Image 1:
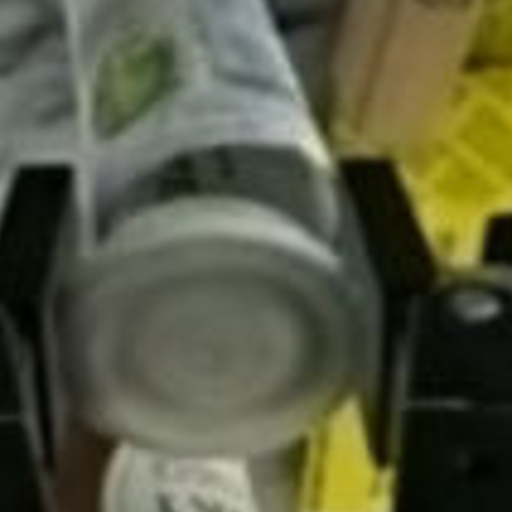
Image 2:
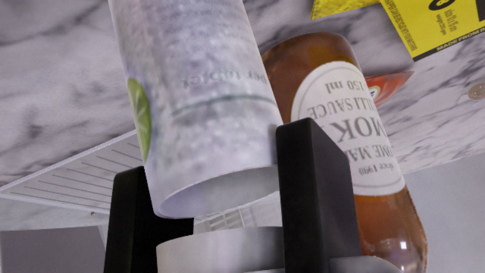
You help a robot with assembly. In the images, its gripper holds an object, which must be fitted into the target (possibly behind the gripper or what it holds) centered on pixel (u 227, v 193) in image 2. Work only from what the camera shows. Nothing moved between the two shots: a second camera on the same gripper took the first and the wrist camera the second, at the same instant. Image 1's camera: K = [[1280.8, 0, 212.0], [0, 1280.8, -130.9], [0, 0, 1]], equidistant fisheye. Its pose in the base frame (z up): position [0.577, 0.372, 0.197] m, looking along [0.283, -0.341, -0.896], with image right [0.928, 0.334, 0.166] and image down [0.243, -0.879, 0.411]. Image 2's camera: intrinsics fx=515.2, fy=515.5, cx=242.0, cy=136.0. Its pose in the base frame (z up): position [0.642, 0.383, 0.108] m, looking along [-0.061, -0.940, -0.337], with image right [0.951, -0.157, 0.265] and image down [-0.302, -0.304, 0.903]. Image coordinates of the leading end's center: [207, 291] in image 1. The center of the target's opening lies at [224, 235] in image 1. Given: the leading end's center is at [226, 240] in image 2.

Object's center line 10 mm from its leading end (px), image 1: [210, 351]
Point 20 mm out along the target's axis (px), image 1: [256, 355]
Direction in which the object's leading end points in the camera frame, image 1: [-0.03, -0.38, 0.93]
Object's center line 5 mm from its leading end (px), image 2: [229, 266]
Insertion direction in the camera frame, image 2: [-0.26, -0.90, 0.34]
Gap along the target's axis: 0.8 cm
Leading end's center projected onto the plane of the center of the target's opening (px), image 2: [215, 199]
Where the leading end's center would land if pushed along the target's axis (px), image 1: [195, 243]

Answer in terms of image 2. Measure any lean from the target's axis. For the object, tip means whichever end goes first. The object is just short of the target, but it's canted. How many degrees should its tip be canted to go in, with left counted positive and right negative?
+8°

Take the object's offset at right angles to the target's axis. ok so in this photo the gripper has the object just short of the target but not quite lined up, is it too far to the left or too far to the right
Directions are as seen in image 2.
too far to the left

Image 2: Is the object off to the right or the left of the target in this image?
The left

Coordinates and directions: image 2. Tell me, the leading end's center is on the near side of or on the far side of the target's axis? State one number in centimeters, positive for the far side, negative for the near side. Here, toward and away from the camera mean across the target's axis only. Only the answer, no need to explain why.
0.2

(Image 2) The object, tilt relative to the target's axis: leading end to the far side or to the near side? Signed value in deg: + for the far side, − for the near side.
-1

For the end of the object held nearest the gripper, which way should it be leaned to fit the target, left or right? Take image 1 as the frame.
right

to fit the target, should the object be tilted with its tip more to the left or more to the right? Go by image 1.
left
